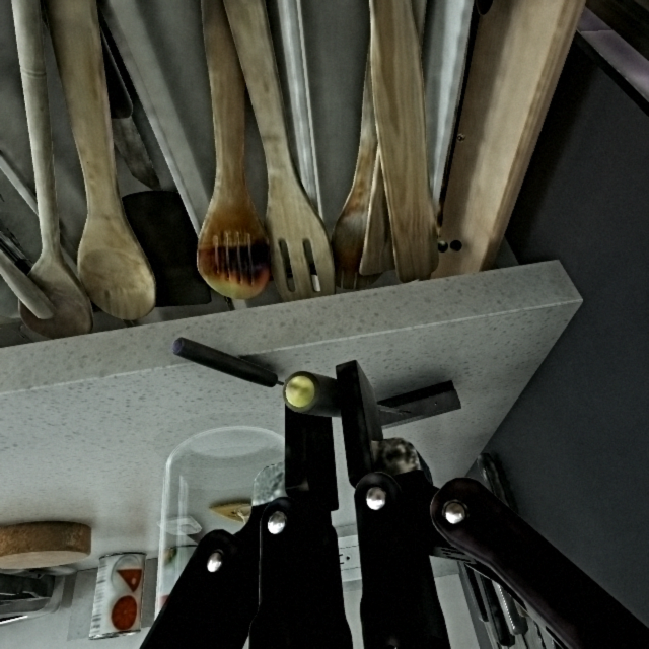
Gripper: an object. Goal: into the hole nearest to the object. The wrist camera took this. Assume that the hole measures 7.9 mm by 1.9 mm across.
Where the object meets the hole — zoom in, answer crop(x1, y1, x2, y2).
crop(350, 360, 460, 470)
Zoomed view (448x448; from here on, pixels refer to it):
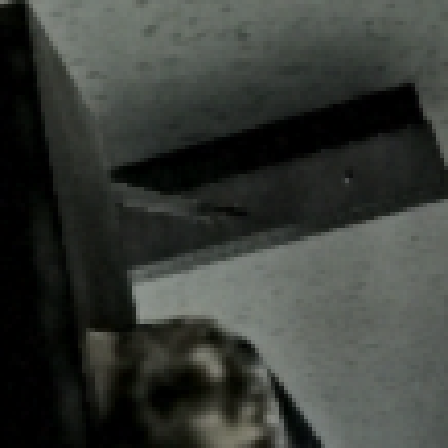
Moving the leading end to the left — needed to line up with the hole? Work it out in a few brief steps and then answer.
Leading end at [229, 216], hole at [215, 213]
Gap along the axis ≈ 2.2 mm
Pushed straight in, it lands at [230, 217]
Its miss has a component of 14.6 px to the right
Scale that way ≈ 5.46 px/mm
Offset = 14.6 / 5.46 = 2.7 mm
=> Yes
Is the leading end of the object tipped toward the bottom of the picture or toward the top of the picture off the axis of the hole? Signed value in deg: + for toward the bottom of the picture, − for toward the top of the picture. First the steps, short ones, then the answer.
Leading end at [229, 216]
50 mm back along its center line: [189, 208]
If it were straight, that would be at [189, 189]
The difference has a component of 18.5 px toward the bottom of the picture
At about 6.5 px/mm, that's 18.5 / 6.5 = 2.8 mm
Its rear end leans asin(2.8 / 50) = 3° that way, so its leading end points toward the top of the picture
=> -3
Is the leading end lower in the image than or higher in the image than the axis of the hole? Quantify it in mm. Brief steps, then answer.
Leading end at [229, 216], hole at [215, 213]
Gap along the axis ≈ 2.2 mm
Pushed straight in, it lands at [230, 217]
Its miss has a component of 4.0 px toward the bottom of the picture
Scale that way ≈ 5.56 px/mm
Offset = 4.0 / 5.56 = 0.7 mm
=> Lower, 0.7 mm
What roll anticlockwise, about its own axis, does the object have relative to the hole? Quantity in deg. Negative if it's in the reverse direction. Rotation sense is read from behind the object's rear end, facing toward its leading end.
-6
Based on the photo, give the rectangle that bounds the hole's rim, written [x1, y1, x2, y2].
[195, 204, 236, 222]
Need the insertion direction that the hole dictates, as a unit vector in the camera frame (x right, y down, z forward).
[0.30, 0.27, 0.92]
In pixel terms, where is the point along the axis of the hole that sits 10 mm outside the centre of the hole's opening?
[208, 208]
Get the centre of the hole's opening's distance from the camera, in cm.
34.4 cm
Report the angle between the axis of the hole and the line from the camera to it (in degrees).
9 degrees
